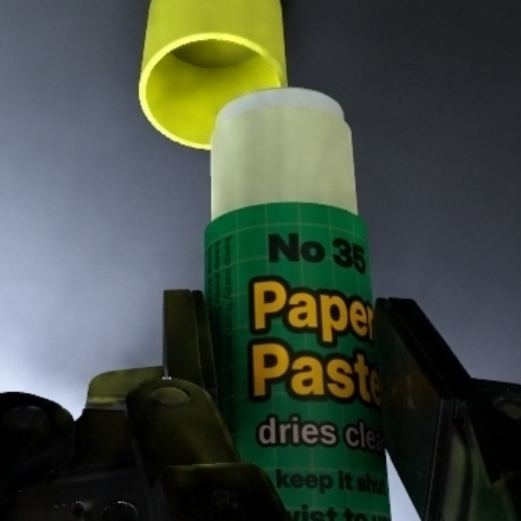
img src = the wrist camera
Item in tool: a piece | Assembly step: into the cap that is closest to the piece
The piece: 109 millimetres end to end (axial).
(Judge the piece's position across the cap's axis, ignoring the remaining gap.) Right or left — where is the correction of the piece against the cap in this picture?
Left
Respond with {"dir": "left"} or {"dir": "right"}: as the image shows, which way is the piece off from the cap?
{"dir": "right"}
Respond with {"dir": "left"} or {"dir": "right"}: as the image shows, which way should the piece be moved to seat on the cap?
{"dir": "left"}
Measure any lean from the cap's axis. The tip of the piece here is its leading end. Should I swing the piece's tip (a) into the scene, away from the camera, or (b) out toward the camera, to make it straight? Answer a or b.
a
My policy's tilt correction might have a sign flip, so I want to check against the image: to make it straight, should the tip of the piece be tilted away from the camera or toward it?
The tip should be tilted away from the camera.
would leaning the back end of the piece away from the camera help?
no
